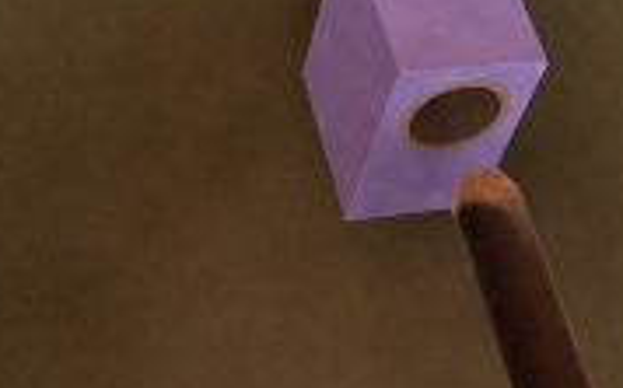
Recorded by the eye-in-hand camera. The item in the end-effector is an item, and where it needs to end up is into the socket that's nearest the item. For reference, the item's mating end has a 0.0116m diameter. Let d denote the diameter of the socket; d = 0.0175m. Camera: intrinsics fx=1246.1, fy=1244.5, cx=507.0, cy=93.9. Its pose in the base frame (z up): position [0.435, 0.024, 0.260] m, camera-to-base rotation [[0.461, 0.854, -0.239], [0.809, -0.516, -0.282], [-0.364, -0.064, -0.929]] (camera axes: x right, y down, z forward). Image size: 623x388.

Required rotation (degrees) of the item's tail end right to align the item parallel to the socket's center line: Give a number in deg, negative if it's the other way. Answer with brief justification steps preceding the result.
Leading end at (478, 179)
30 mm back along its center line: (534, 339)
If it were straight, that would be at (537, 338)
The difference has a component of 2.8 px left
At about 6.49 px/mm, that's 2.8 / 6.49 = 0.4 mm
Its tail end leans asin(0.4 / 30) = 1° that way, so its leading end points right
Answer: 1

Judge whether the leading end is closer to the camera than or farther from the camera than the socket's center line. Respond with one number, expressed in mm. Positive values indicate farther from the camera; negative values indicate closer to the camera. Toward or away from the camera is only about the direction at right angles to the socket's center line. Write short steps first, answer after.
Leading end at (478, 179), socket at (455, 116)
Gap along the axis ≈ 16.7 mm
Pushed straight in, it lands at (449, 100)
Its miss has a component of 16.9 px closer to the camera
Scale that way ≈ 3.05 px/mm
Offset = 16.9 / 3.05 = 5.5 mm
Answer: -5.5

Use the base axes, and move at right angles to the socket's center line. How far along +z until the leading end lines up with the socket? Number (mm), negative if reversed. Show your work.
Move right ≈ 0.0 mm, along [0.13, 0.92, -0.36]
Move farther from the camera ≈ 5.5 mm, along [0.31, -0.38, -0.87]
z: 0.0 × -0.36 + 5.5 × -0.87 = -4.8 mm
Answer: -4.8

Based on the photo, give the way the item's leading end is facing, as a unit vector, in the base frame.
[-0.94, 0.01, -0.34]

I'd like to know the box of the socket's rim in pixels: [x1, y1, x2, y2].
[408, 86, 501, 145]

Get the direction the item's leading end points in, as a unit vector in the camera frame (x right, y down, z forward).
[-0.30, -0.79, 0.54]

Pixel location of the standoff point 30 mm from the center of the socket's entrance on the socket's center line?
(508, 260)
